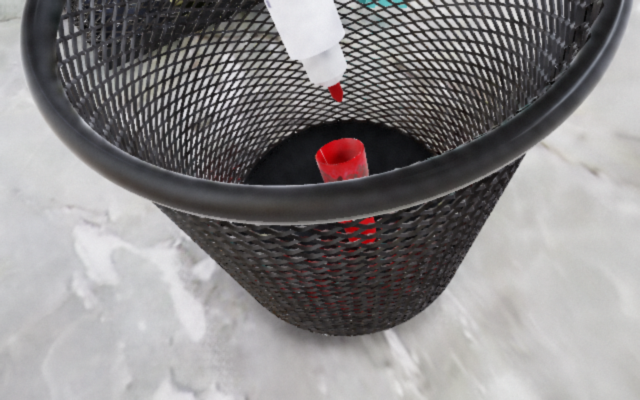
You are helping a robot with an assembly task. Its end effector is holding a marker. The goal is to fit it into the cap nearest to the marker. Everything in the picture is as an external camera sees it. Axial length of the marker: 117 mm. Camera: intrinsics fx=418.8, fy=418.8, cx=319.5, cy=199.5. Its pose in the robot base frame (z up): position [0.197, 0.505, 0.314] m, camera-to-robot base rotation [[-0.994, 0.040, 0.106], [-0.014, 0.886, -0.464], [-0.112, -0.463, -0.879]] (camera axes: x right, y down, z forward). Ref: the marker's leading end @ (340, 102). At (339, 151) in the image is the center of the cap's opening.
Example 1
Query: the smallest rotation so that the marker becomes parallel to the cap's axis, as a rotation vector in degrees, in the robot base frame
[0, -7, -3]
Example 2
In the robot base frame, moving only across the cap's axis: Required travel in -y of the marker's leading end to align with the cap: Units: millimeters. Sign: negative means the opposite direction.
2.7
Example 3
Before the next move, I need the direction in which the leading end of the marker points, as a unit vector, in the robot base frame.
[-0.30, 0.40, -0.87]
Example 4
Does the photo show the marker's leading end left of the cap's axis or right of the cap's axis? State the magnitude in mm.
Right, 3.6 mm
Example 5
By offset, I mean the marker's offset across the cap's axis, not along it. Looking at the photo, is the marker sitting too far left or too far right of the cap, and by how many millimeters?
Too far right, 3.6 mm
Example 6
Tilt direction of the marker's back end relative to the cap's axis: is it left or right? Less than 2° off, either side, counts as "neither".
Left
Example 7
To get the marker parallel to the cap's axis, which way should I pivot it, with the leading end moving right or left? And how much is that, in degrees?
Left, 8°
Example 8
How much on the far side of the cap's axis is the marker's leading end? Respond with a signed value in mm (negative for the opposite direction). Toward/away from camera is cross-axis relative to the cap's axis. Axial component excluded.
-3.8
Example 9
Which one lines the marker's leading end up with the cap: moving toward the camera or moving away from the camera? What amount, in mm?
Away, 3.8 mm
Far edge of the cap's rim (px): (336, 140)
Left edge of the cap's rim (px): (317, 156)
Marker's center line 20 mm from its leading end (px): (308, 24)
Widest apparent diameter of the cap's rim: 45 px
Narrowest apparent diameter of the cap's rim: 23 px
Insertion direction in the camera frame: [0.25, 0.77, 0.59]
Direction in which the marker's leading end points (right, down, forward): [0.39, 0.74, 0.55]
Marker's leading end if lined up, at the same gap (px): (325, 99)
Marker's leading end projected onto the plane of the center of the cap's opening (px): (353, 154)
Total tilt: 8°
